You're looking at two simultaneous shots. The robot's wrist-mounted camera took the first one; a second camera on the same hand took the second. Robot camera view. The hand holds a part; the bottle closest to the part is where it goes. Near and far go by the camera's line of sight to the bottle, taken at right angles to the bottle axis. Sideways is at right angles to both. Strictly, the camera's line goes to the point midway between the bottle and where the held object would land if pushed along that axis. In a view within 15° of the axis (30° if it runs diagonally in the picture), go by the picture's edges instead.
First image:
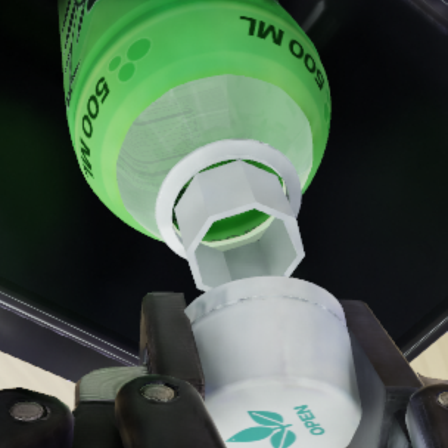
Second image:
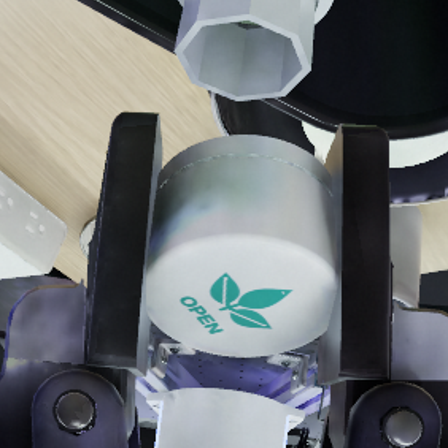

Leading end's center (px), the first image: [258, 328]
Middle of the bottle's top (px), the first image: [245, 254]
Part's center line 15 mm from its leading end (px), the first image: [267, 400]
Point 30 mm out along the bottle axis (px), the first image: [278, 350]
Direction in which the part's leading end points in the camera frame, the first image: [0.03, -0.78, 0.62]
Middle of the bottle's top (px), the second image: [242, 60]
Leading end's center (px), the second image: [244, 201]
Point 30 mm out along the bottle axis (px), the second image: [222, 206]
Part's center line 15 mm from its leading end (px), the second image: [242, 273]
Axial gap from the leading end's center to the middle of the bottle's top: 27.2 mm
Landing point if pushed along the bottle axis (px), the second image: [260, 71]
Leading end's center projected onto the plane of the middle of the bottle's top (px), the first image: [230, 244]
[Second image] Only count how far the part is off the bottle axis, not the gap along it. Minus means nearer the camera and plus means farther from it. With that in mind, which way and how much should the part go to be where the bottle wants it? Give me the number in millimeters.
-2.5 mm
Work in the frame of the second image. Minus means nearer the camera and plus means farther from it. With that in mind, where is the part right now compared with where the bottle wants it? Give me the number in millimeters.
+2.5 mm
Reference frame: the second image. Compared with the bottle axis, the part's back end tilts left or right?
Right
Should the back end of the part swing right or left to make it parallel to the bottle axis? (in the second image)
Left
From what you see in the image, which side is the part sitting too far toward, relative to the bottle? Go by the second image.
The right
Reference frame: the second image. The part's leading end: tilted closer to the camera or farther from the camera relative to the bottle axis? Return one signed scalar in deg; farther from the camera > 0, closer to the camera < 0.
14
